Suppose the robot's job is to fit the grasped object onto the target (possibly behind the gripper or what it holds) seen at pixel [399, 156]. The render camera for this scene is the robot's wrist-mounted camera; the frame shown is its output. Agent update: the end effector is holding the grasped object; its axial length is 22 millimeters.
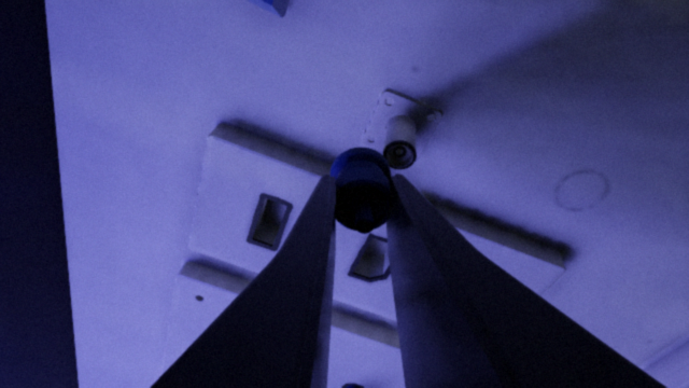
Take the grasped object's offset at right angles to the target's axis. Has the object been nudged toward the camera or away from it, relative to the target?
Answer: Away from it
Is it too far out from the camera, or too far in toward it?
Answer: Too far out from the camera, 2.3 mm.
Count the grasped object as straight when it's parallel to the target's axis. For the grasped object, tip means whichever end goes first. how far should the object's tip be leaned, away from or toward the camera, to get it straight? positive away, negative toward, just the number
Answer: -3°
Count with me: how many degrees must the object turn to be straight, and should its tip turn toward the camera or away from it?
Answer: 3 degrees, toward the camera.
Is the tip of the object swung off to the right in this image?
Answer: No.
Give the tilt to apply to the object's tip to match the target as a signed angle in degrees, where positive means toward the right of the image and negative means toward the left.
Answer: +9°
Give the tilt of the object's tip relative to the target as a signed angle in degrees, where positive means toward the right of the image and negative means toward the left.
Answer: -9°
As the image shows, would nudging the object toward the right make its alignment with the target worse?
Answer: No
